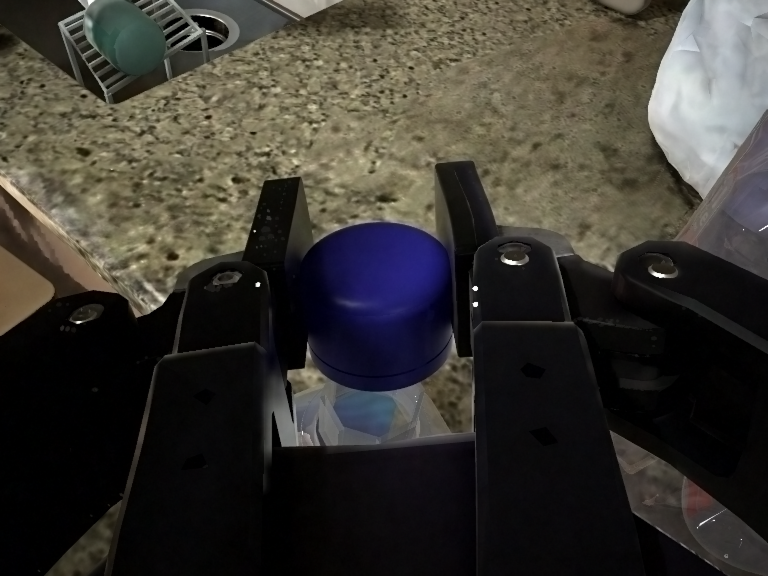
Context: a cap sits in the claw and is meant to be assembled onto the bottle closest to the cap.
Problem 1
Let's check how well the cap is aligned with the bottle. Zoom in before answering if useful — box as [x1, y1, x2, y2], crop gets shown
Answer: [210, 140, 520, 450]
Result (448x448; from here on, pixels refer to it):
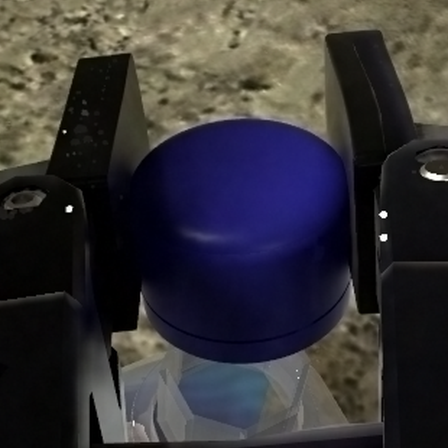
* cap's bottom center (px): (247, 287)
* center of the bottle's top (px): (236, 366)
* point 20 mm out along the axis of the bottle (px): (248, 297)
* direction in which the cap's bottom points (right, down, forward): [0.06, 0.79, 0.61]
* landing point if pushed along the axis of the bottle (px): (235, 354)
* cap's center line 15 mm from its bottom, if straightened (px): (258, 223)
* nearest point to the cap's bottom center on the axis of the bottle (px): (248, 300)
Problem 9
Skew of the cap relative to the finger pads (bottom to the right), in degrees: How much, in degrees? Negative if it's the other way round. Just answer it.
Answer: -1
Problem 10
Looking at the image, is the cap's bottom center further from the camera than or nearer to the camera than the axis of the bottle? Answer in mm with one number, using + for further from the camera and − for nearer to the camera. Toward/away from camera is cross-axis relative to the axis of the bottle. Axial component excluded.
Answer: 2
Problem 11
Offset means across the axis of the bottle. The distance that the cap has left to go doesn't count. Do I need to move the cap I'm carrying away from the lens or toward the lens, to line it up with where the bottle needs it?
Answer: I need to move it toward the lens.
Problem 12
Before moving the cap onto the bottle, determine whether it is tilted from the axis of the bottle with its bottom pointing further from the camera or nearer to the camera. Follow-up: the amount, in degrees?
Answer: nearer, 13°
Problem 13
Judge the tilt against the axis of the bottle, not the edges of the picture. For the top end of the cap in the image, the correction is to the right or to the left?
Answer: right
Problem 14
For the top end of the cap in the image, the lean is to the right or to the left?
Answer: left
